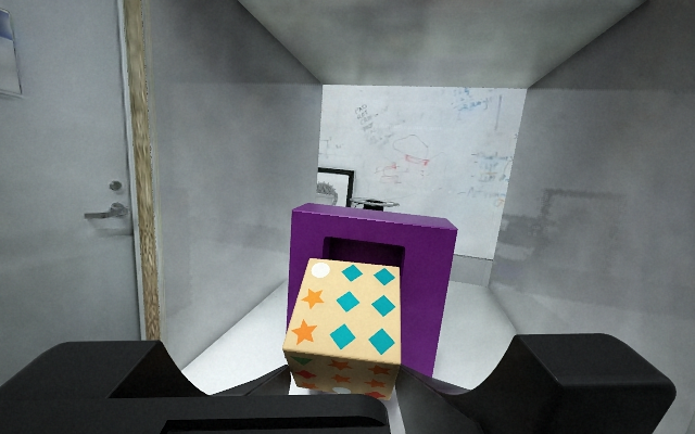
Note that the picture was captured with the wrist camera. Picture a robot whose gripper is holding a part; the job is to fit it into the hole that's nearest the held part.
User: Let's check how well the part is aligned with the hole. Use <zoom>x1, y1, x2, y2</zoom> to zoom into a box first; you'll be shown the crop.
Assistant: <zoom>290, 220, 500, 430</zoom>
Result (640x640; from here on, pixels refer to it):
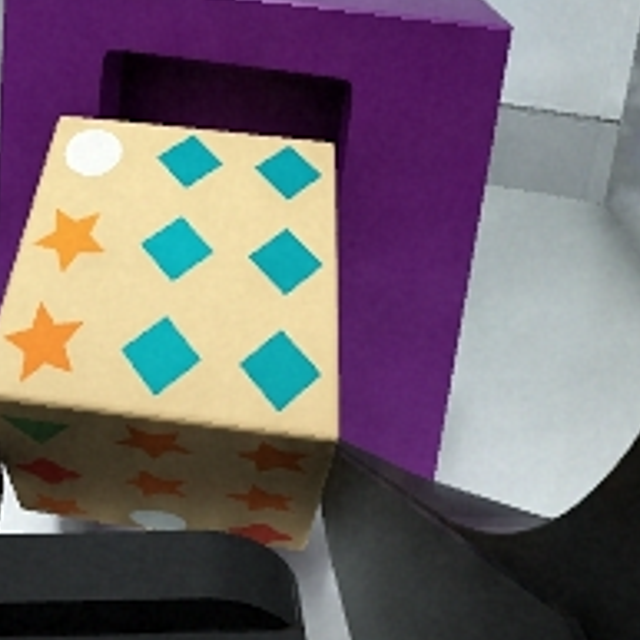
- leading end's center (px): (193, 204)
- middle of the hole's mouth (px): (214, 182)
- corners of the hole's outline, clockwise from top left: (102, 47), (356, 80), (323, 314), (86, 274)
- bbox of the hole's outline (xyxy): [86, 47, 356, 314]
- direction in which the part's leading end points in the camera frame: [0.13, -0.65, 0.75]
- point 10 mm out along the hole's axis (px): (209, 199)
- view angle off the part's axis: 56°
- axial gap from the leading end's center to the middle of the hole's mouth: 15 mm
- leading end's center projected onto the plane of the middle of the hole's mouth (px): (202, 177)
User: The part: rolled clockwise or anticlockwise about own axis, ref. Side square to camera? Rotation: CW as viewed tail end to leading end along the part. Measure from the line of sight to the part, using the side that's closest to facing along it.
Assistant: anticlockwise
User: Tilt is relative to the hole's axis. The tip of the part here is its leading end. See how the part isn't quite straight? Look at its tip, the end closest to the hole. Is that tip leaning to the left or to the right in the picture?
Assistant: Left
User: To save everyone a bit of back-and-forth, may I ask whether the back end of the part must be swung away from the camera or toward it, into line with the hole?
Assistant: Toward
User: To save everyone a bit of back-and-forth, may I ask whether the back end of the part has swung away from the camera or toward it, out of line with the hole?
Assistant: Away
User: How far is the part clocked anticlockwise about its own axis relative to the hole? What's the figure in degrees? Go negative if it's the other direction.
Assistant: 1
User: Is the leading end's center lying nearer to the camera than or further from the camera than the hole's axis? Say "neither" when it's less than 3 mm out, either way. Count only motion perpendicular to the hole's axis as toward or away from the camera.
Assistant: neither
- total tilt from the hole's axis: 30°
